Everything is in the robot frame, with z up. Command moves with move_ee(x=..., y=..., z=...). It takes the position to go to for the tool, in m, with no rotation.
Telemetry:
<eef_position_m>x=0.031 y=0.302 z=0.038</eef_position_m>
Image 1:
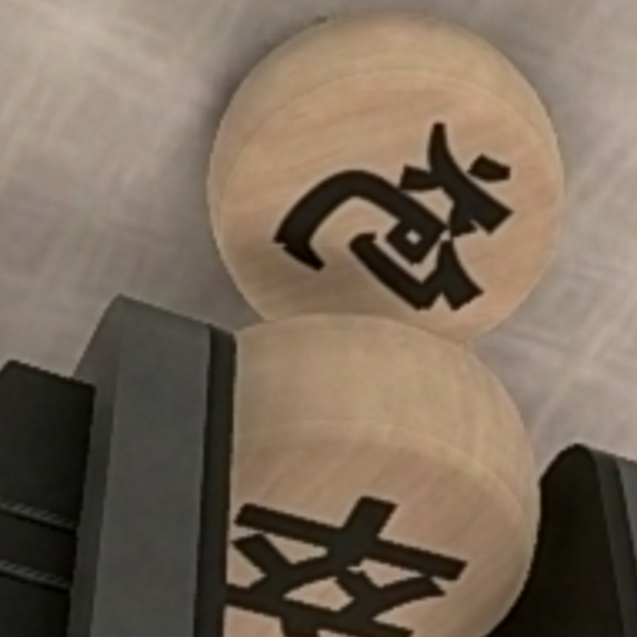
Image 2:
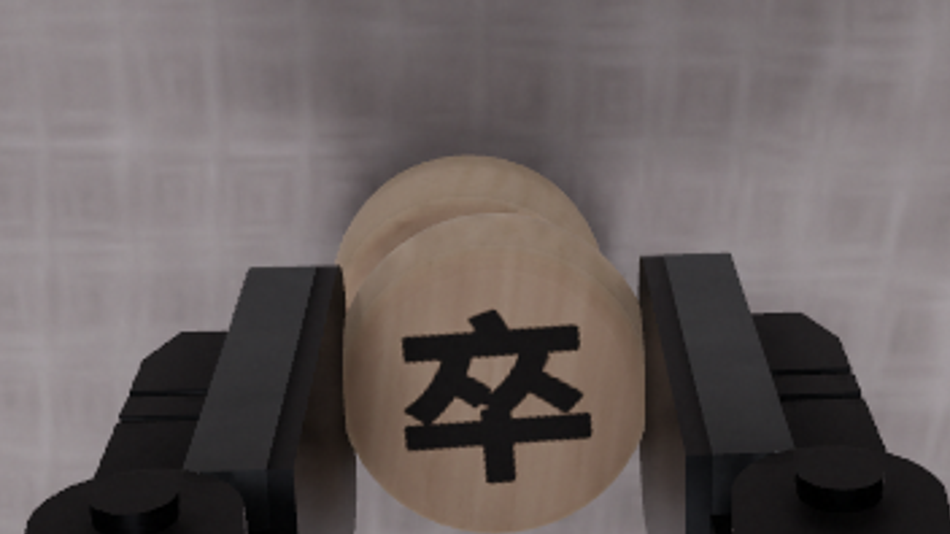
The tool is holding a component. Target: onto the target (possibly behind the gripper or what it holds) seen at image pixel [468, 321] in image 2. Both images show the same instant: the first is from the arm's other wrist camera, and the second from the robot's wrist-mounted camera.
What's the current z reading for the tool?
0.038 m
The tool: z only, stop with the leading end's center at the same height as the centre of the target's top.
move_ee(x=0.031, y=0.302, z=0.022)
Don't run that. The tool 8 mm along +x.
move_ee(x=0.039, y=0.302, z=0.038)
